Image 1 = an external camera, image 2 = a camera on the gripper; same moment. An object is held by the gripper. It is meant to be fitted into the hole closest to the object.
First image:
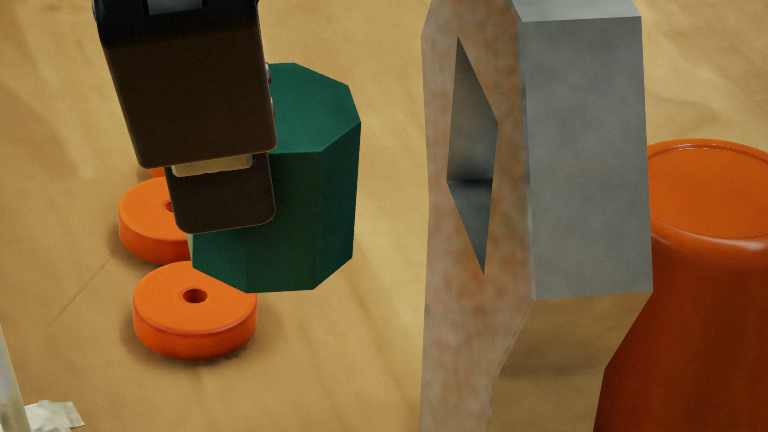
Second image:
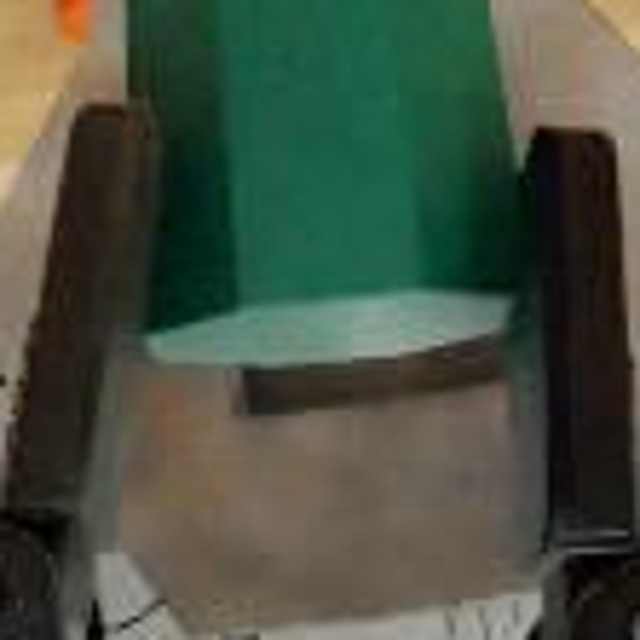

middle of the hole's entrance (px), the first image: x=470, y=154
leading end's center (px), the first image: x=350, y=172
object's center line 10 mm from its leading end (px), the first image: x=308, y=175
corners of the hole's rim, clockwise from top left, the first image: x=457, y=35, x=498, y=123, x=483, y=275, x=446, y=181
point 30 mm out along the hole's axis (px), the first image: x=344, y=161
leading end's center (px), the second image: x=326, y=200
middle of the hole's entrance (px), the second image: x=363, y=255
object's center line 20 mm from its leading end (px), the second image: x=318, y=150
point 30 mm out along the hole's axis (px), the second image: x=360, y=198
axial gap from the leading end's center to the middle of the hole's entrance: 29 mm
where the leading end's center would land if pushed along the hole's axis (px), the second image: x=334, y=255
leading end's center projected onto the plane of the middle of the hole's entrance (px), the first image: x=474, y=164

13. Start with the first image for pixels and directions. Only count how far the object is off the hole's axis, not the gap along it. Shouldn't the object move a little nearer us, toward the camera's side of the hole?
No

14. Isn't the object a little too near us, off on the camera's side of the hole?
Yes

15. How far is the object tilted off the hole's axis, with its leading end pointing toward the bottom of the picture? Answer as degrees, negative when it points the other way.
0.3

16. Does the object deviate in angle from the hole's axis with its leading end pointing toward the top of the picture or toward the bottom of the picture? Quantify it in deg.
0.3° down

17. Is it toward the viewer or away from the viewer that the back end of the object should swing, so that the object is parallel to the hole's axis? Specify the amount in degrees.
0.4° away

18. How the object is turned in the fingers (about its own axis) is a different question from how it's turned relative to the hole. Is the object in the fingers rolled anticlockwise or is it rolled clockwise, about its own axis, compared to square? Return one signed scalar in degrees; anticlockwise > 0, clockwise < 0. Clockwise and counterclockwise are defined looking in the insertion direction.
8.6

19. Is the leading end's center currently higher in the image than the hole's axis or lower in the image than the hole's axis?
lower

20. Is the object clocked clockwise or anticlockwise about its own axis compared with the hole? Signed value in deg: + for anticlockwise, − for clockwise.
-2.1
